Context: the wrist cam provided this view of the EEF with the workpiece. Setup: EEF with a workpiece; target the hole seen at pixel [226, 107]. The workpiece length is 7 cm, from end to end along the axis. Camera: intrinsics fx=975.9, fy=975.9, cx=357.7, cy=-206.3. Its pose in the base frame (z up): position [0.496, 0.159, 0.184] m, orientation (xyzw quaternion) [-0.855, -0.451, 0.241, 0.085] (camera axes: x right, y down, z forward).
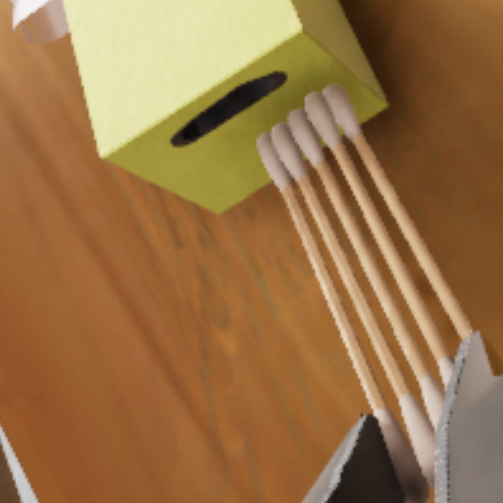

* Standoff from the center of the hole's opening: 0.3 cm

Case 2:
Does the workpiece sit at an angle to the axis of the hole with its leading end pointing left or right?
Left

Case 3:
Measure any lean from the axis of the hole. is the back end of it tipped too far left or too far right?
right
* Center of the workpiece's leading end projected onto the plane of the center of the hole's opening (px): [289, 96]

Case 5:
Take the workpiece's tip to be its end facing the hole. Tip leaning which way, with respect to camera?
Away from the camera.

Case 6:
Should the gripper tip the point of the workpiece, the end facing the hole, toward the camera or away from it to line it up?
Toward the camera

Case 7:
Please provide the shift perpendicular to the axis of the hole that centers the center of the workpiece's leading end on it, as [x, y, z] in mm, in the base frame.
[-2.2, -8.9, 9.4]

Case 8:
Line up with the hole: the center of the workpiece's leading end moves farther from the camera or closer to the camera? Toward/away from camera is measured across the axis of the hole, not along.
Closer
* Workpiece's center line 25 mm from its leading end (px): [344, 212]
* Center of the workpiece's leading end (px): [294, 109]
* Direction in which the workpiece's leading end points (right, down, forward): [-0.40, -0.47, 0.79]

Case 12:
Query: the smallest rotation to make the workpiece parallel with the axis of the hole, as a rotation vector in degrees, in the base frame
[1, 9, -6]

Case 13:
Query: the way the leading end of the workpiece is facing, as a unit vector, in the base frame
[-0.92, -0.11, -0.38]
